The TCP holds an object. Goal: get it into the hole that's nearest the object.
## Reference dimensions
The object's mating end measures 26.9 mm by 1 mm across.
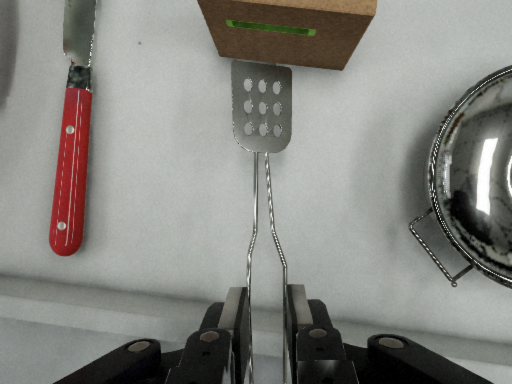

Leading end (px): (262, 63)
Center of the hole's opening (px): (270, 27)
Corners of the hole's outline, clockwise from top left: (231, 20), (309, 29), (308, 35), (233, 26)
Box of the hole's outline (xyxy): [231, 20, 309, 35]
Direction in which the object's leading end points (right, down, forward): [-0.01, -1.00, 0.09]
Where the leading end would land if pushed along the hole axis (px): (266, 27)
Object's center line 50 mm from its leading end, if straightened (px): (246, 184)
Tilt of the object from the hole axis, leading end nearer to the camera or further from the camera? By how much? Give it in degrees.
Further, 6°
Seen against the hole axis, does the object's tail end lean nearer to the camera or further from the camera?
Nearer
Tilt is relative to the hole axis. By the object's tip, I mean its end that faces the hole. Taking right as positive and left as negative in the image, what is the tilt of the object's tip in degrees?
-8°
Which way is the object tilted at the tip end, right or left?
Left
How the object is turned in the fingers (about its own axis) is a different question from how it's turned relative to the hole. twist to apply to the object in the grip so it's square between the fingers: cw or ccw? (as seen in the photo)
ccw
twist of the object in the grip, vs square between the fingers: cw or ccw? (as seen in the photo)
cw
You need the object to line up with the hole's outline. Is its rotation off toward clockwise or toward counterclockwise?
It's off toward clockwise.
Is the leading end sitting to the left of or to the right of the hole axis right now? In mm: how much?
Left, 2 mm
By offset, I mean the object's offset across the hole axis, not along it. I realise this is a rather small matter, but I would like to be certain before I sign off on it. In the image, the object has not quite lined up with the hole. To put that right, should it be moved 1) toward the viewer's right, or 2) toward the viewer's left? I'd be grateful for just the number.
1
